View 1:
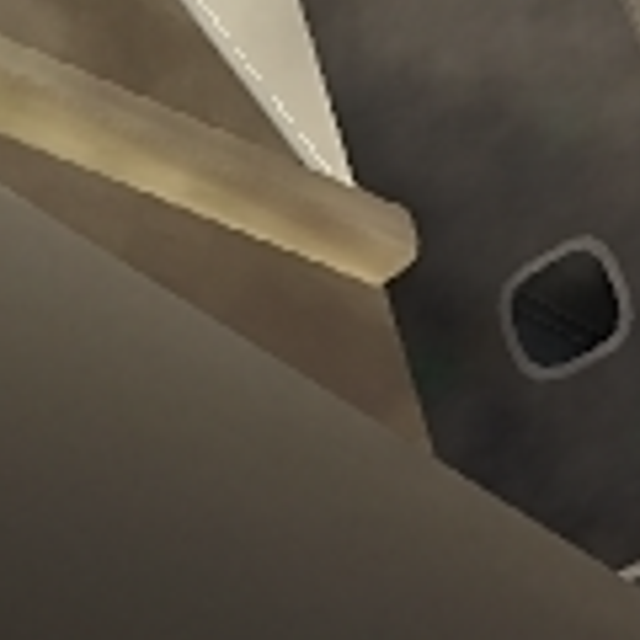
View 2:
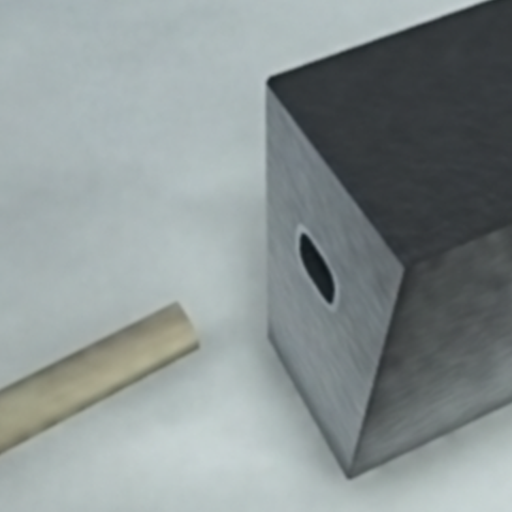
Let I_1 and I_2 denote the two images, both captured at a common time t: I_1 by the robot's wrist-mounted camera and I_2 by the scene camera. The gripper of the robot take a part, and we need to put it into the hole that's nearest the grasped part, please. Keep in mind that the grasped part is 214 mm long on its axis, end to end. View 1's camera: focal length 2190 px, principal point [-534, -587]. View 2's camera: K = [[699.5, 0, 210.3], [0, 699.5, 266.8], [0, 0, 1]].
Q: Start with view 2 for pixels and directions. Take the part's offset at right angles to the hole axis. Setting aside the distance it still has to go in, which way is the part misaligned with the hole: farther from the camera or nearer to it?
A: Nearer
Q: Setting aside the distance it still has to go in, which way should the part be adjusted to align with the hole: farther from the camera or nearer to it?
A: Farther
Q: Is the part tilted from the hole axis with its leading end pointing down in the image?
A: No
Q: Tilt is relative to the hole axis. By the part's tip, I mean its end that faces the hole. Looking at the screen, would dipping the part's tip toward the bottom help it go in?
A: Yes
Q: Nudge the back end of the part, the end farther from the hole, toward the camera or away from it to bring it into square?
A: Away from it
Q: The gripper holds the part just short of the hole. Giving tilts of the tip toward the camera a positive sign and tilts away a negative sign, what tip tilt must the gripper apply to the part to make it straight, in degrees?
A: +3°
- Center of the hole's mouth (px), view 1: [563, 309]
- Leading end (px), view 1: [386, 245]
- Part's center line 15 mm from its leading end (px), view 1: [210, 170]
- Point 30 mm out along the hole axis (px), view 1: [249, 138]
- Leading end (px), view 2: [187, 324]
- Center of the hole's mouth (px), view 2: [316, 268]
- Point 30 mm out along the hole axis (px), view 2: [68, 370]
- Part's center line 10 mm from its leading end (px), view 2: [103, 366]
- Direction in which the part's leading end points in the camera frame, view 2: [0.88, -0.42, 0.23]
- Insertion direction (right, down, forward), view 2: [0.91, -0.36, 0.18]
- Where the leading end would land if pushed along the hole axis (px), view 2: [322, 269]
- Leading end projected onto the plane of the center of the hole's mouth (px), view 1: [555, 336]
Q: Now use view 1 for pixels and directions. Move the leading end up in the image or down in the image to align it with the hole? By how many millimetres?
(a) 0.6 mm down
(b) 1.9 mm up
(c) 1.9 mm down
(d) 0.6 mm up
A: b
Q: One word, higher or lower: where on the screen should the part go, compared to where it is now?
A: higher
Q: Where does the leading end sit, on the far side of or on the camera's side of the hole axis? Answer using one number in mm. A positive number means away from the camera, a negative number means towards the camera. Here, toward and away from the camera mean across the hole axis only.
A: -0.3
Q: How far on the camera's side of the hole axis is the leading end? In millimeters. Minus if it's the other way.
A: +0.3
